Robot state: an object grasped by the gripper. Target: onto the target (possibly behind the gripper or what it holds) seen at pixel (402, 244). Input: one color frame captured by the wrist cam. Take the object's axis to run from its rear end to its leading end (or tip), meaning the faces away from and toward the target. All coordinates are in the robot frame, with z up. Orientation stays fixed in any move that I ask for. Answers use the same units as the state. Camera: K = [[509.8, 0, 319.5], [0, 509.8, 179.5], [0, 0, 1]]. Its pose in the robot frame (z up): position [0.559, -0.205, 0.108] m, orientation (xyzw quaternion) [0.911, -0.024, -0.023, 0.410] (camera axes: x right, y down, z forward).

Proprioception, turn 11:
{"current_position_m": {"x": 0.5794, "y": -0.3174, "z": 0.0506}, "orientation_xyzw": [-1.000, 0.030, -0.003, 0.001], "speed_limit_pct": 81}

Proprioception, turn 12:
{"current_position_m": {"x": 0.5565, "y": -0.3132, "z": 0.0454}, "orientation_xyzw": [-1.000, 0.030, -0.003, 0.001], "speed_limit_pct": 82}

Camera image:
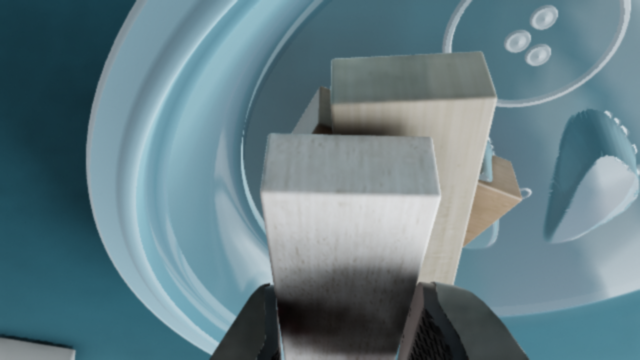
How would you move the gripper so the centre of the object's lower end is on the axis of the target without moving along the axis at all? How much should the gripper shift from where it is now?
{"x": 0.0147, "y": 0.0037, "z": 0.0000}

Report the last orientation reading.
[-1.000, 0.030, -0.003, 0.001]

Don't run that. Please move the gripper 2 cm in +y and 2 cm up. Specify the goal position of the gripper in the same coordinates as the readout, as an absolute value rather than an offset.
{"x": 0.5565, "y": -0.2932, "z": 0.0654}

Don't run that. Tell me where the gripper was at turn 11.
{"x": 0.5794, "y": -0.3174, "z": 0.0506}
